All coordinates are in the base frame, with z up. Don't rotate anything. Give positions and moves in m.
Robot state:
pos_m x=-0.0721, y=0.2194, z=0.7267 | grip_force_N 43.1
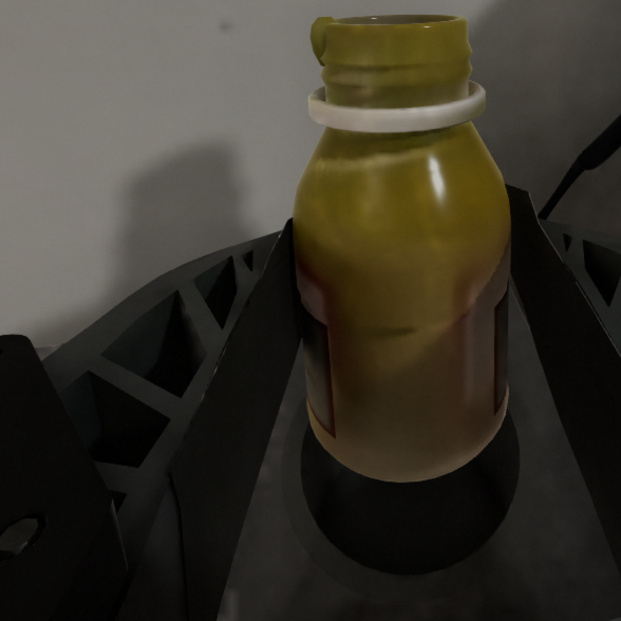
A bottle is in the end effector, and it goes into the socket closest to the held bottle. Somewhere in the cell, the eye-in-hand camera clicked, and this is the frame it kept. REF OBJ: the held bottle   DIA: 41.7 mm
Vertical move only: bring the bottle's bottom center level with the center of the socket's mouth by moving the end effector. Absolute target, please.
x=-0.0721, y=0.2194, z=0.7175

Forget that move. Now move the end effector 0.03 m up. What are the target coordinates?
x=-0.0721, y=0.2194, z=0.7567
